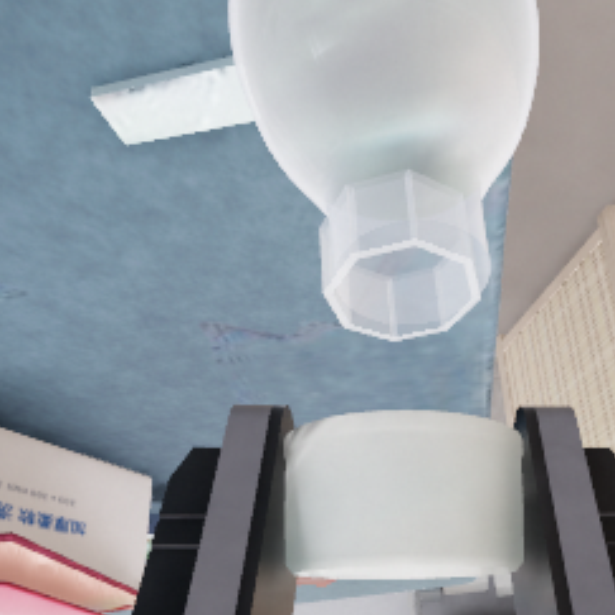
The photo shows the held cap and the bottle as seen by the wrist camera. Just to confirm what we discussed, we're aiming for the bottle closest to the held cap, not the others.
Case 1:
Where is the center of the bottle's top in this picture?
[404, 295]

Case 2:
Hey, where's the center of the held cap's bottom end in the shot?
[404, 446]

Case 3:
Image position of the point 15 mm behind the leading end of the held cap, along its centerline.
[405, 558]

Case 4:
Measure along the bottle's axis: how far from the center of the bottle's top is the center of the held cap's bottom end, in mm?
31.2 mm

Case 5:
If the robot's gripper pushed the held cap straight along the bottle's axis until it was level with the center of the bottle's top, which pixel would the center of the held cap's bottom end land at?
[386, 258]

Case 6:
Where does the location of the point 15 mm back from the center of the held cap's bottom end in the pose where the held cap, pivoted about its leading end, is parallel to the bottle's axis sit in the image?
[414, 554]

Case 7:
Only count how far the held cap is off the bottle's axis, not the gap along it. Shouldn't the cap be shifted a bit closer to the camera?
No

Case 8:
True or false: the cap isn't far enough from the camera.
True

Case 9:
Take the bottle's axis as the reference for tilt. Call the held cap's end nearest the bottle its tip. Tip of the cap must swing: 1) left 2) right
1

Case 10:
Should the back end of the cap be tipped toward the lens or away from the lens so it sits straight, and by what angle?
Toward the lens, 9.3°

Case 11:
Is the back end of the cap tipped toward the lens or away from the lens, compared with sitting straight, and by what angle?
Away from the lens, 9.3°
